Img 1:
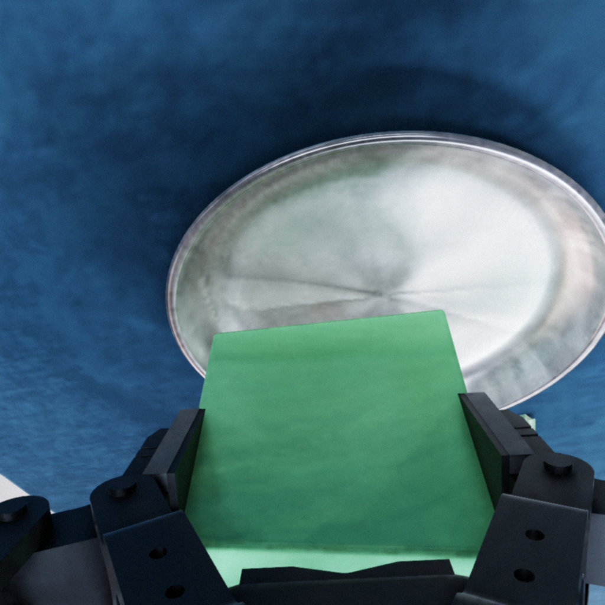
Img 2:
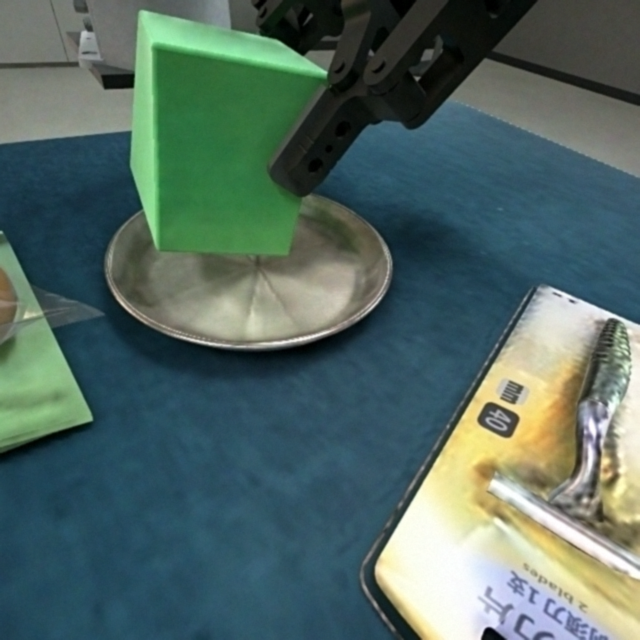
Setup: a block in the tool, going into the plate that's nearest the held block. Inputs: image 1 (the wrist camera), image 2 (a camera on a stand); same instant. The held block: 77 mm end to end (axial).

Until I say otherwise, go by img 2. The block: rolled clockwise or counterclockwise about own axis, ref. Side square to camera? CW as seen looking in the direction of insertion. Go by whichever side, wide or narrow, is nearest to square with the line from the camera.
counterclockwise
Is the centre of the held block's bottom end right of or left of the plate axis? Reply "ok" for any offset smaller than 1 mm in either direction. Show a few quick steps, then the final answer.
Leading end at [207, 211], plate at [256, 245]
Gap along the axis ≈ 12.4 mm
Pushed straight in, it lands at [210, 232]
Its miss has a component of 45.3 px left
Scale that way ≈ 2.0 px/mm
Offset = 45.3 / 2.0 = 22.6 mm
Final answer: left
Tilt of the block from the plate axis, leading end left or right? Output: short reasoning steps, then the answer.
Leading end at [207, 211]
50 mm back along its center line: [228, 105]
If it were straight, that would be at [195, 98]
The difference has a component of 32.7 px right
At about 2.54 px/mm, that's 32.7 / 2.54 = 12.9 mm
Its back end leans asin(12.9 / 50) = 15° that way, so its leading end points left
Final answer: left
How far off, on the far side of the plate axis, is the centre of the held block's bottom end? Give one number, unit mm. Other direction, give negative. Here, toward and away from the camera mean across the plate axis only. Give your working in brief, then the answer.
Img 2: leading end at [207, 211], plate at [256, 245]
Img 1: leading end at [333, 393], plate at [384, 326]
Let g be the gap along the axis, d the offset away from img 2's camera, and s the offset to the right in img 2
s ≈ -22.6 mm
In img 2 it looks 16.3 mm out along the axis: 0.83 g + 0.56 d + 0.04 s = 16.3
In img 1 it looks -19.2 mm across the axis (right is positive): -0.94 d + 0.34 s = -19.2
Solving: g = 12.5 mm, d = 12.3 mm
Final answer: 12.3
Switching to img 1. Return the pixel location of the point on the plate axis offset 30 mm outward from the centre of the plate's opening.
[393, 407]
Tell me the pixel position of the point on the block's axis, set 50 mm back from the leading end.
[348, 524]
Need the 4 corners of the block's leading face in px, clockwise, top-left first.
[210, 330], [444, 307], [437, 446], [240, 464]
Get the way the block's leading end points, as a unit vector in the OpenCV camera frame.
[-0.04, -0.55, 0.84]
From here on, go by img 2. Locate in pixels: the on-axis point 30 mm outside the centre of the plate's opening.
[255, 189]
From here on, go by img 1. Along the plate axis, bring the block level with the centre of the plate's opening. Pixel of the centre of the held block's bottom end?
[332, 363]
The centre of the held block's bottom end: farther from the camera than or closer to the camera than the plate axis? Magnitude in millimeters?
farther, 18.3 mm
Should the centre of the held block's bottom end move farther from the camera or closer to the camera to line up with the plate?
closer
